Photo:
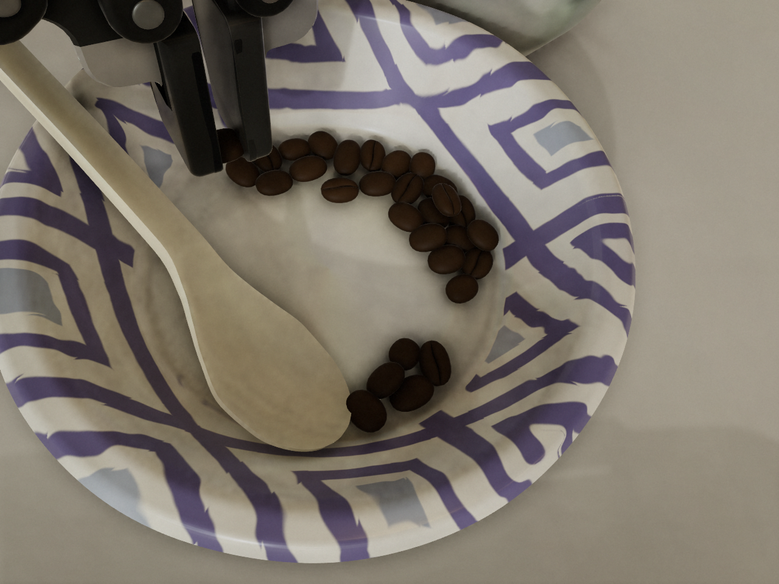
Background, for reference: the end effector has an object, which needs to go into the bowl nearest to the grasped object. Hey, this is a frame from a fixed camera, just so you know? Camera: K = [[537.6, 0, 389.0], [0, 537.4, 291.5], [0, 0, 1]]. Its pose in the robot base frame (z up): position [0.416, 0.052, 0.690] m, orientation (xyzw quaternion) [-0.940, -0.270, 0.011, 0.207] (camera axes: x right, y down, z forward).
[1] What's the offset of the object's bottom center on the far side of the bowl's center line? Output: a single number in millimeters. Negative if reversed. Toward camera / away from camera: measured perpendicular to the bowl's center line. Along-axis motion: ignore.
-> 18.0
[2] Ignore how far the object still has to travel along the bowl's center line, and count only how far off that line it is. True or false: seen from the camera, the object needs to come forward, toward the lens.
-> True
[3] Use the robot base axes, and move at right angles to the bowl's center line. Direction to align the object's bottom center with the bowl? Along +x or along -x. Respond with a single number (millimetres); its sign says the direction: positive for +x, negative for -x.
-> 28.2
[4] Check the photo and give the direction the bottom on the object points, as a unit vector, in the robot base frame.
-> [-0.01, 0.00, -1.00]
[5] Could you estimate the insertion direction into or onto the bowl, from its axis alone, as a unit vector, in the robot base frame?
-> [0.00, 0.00, -1.00]
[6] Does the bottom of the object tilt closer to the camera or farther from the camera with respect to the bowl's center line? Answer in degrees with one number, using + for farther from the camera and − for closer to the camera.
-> 1
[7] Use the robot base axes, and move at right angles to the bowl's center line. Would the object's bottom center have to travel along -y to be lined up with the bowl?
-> No
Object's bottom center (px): (225, 151)
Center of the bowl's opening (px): (329, 203)
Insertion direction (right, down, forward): [-0.09, 0.40, 0.91]
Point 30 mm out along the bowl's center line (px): (327, 114)
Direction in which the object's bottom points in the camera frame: [-0.10, 0.39, 0.92]
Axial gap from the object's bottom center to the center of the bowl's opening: 0.4 mm
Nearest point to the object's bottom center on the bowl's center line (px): (329, 202)
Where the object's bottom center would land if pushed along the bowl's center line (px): (225, 152)
